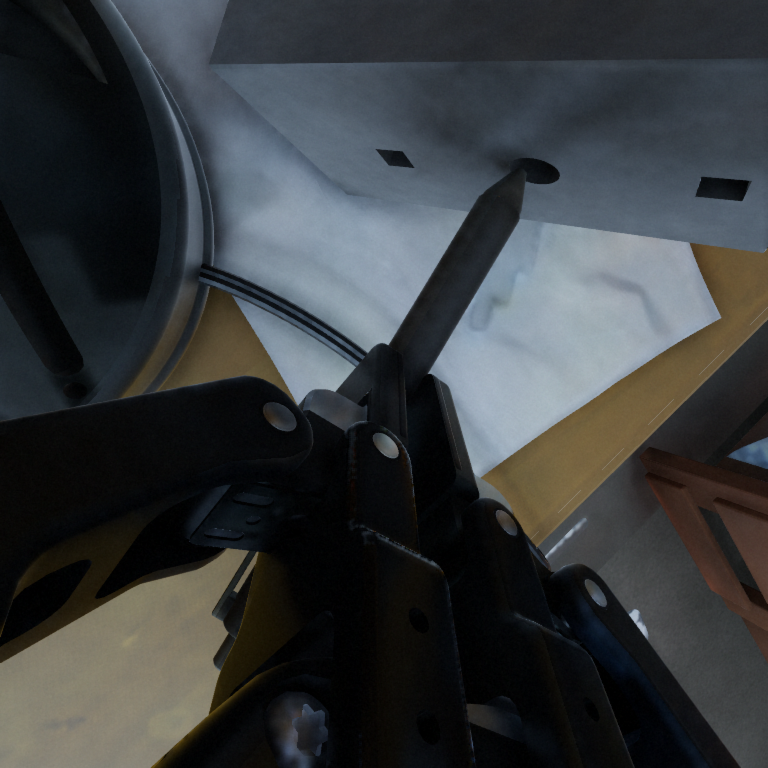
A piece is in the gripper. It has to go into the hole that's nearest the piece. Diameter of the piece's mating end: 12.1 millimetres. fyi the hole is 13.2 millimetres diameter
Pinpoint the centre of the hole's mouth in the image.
[534, 171]
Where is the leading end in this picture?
[521, 170]
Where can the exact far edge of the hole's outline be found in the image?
[530, 182]
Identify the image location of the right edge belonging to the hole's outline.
[559, 178]
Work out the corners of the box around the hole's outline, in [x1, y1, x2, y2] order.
[509, 157, 560, 184]
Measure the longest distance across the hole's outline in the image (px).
52 px
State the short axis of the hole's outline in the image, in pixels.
24 px
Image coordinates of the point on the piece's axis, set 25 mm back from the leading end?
[473, 250]
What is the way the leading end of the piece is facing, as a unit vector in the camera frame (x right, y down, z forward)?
[0.52, -0.85, 0.08]
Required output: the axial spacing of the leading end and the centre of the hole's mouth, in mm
1.2 mm
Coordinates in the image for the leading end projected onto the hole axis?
[532, 176]
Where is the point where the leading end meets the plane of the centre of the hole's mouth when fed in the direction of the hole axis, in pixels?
[523, 165]
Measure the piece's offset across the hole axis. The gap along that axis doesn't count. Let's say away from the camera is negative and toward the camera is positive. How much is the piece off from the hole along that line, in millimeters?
+1.6 mm
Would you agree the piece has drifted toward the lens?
Yes
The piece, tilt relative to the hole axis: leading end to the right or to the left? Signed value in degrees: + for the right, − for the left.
12
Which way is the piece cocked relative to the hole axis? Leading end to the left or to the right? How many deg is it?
Right, 12°
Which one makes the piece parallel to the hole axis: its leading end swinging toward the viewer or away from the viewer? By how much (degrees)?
Toward, 8°
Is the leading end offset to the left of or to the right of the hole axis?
Left
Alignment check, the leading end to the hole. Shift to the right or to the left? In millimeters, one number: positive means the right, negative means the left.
3.1
